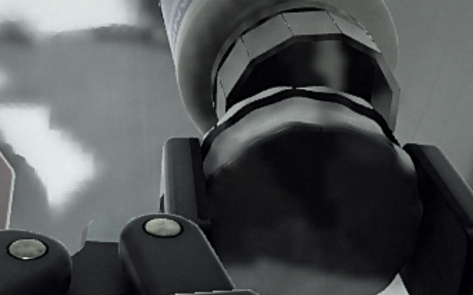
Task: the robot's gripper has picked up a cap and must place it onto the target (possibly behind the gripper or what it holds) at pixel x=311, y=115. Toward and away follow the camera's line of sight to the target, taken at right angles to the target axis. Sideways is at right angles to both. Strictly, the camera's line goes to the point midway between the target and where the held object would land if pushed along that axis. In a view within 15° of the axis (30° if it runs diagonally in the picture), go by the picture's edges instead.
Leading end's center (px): (294, 185)
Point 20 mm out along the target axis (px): (337, 166)
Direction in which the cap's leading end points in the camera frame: [0.06, -0.43, 0.90]
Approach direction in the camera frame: [0.01, -0.50, 0.87]
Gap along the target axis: 12.1 mm
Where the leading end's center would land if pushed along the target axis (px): (281, 154)

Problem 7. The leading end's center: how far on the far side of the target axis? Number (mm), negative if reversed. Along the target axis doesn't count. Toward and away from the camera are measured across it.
5.5

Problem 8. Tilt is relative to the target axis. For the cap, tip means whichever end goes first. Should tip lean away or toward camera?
toward
